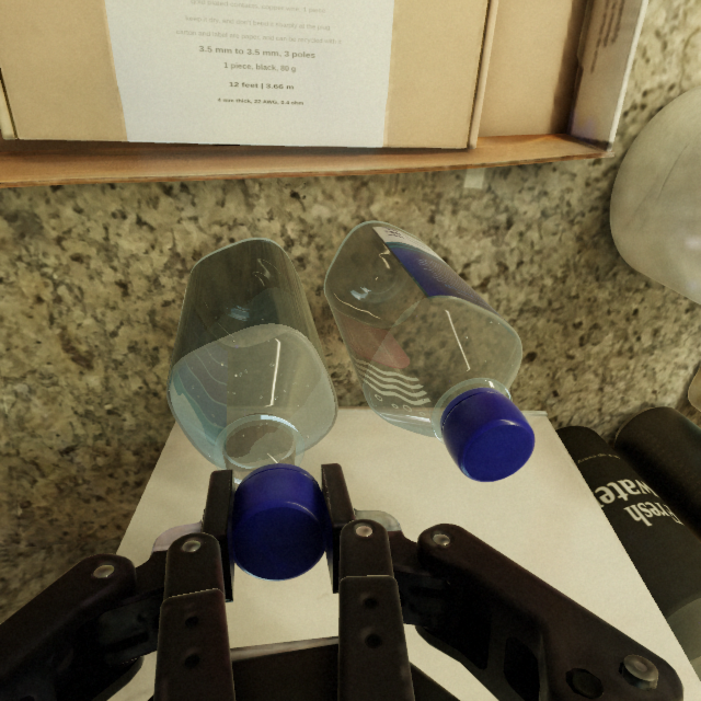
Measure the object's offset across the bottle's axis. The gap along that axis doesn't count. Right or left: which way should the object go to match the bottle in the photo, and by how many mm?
Left, 4.9 mm

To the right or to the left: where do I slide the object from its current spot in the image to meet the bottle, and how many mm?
To the left, 4.9 mm

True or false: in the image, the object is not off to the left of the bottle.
True

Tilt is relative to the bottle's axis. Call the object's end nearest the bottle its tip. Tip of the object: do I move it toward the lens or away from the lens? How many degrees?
Toward the lens, 10°

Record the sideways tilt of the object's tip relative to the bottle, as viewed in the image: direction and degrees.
Right, 3°

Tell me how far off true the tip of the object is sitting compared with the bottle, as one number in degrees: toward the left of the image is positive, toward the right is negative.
-3°
